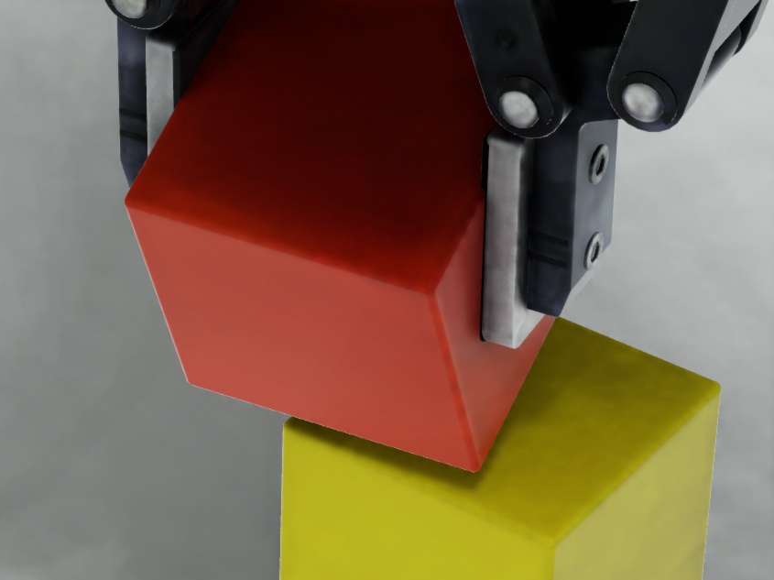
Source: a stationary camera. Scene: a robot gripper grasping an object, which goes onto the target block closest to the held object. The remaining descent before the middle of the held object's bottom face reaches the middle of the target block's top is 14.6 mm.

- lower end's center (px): [397, 301]
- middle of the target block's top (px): [503, 401]
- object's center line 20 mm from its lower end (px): [377, 226]
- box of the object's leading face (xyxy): [185, 135, 608, 476]
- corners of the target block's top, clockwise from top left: [278, 421], [457, 270], [725, 381], [553, 544]
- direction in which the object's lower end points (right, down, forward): [0.19, 0.53, 0.83]
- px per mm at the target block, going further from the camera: 3.9
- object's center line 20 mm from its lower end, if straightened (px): [401, 193]
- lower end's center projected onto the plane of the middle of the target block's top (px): [394, 377]
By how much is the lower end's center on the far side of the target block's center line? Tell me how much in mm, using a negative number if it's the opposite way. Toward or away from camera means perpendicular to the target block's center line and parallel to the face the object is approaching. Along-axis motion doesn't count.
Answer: 5
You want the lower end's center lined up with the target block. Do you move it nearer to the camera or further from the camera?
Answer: nearer
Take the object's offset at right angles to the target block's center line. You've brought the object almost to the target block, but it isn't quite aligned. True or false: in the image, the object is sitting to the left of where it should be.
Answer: True
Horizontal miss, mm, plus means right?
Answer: -17 mm
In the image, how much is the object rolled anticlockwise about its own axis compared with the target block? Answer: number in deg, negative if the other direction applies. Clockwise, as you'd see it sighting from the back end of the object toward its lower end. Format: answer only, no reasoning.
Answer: 8
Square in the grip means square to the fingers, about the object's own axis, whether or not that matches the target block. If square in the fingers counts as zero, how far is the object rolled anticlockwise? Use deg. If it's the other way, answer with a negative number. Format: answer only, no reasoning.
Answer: 1
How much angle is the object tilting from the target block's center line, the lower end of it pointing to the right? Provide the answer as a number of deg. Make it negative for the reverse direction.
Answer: 10
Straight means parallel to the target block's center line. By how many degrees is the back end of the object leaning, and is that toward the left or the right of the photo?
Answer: 10°, toward the left.
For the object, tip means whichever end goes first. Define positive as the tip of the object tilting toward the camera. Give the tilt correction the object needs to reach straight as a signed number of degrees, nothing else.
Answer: 21
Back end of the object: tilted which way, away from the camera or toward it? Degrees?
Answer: Toward the camera, 21°
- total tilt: 23°
